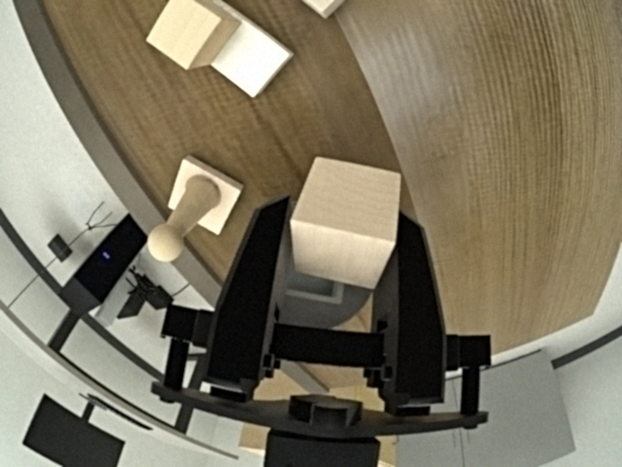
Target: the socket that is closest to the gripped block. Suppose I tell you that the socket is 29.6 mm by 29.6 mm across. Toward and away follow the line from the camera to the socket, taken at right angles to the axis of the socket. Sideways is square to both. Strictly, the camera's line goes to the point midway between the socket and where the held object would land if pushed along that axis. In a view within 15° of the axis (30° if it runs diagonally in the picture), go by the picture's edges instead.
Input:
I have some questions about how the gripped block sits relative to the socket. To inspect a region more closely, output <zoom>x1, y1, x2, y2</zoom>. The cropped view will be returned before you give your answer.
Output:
<zoom>220, 110, 440, 330</zoom>
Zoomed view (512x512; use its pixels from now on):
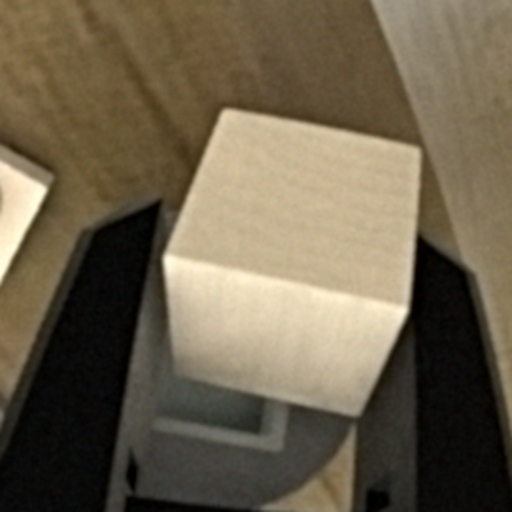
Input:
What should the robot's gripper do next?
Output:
Tilt the gripped block's tail end 8° right and 10° toward the camera, pivoting on its leading end. Roll it 6° counterclockwise, as seen from its tail end. Shift the gripped block 0.0105 m left. Then slide it straight in.
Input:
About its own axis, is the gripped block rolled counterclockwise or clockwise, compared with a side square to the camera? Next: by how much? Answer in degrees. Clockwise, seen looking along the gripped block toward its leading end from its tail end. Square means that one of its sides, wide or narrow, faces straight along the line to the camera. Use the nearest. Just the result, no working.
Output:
3° clockwise
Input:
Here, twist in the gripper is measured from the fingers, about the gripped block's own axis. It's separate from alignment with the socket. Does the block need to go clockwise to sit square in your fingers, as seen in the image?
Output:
No
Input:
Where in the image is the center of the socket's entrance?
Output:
[208, 351]
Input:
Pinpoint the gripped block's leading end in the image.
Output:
[284, 319]
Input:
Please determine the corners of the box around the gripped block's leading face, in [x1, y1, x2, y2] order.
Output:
[172, 234, 381, 418]
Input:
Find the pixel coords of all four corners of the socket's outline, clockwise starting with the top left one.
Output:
[150, 270], [291, 297], [270, 437], [118, 408]
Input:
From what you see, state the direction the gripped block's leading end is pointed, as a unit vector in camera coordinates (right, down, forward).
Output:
[0.00, 0.58, 0.81]
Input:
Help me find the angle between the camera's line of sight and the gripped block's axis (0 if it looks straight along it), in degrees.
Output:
33
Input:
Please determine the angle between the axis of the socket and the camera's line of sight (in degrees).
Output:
18
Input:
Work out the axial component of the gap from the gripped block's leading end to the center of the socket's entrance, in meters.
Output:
0.0291
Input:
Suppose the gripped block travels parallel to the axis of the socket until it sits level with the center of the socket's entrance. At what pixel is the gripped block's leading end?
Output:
[257, 371]
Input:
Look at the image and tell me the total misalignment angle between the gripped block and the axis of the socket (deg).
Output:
13
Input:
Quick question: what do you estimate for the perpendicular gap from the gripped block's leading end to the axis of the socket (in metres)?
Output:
0.0105
